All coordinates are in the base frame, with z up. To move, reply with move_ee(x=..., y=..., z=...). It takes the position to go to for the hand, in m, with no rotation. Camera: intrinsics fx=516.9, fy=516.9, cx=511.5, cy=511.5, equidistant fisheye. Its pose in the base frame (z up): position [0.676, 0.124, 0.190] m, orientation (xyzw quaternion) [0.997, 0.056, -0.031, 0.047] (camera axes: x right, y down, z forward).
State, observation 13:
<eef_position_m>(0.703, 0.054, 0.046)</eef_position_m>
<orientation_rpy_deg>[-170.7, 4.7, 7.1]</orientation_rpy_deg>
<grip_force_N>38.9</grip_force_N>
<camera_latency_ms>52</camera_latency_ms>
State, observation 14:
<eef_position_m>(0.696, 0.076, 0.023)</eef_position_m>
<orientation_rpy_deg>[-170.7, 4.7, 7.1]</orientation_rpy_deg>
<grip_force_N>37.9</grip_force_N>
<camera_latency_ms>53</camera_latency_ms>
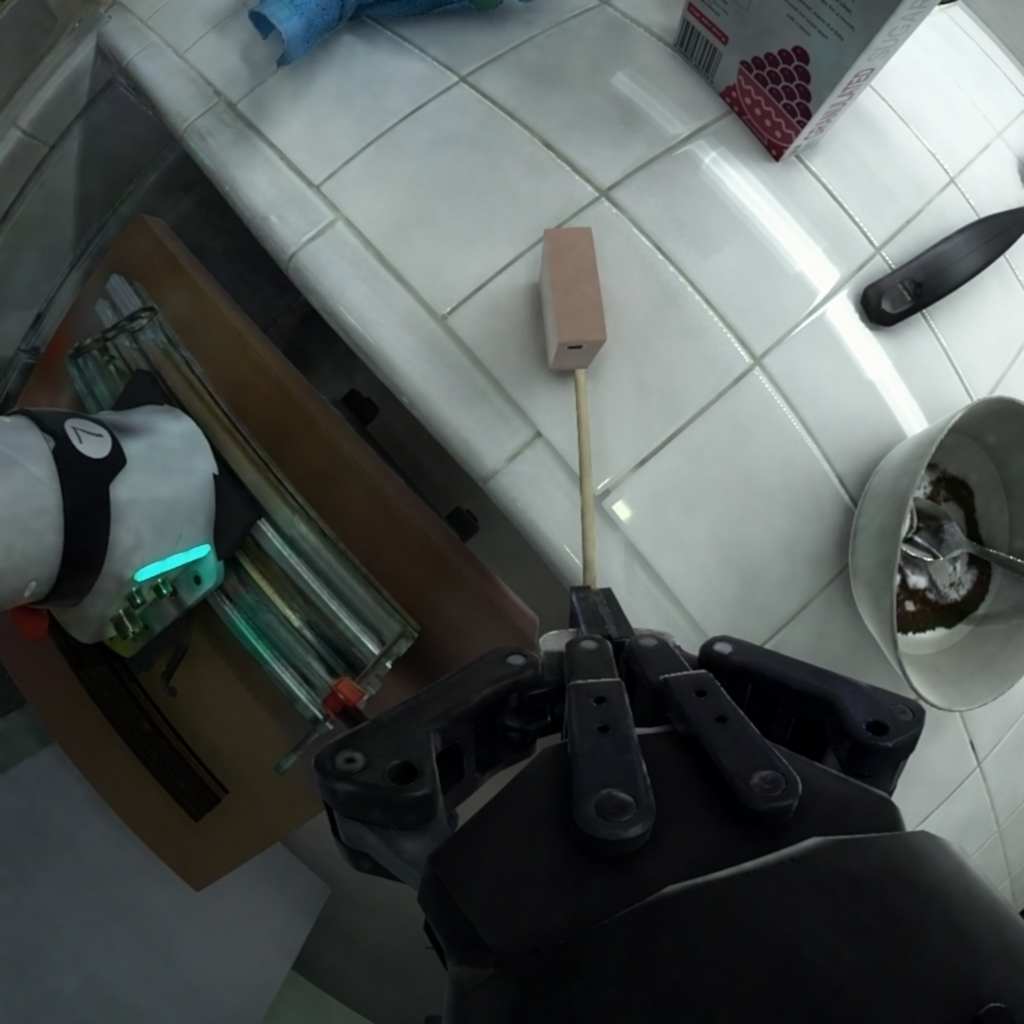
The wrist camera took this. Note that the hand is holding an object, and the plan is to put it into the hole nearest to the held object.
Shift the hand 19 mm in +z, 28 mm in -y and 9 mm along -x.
move_ee(x=0.687, y=0.048, z=0.042)
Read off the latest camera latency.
53 ms
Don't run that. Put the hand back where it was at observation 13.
move_ee(x=0.703, y=0.054, z=0.046)
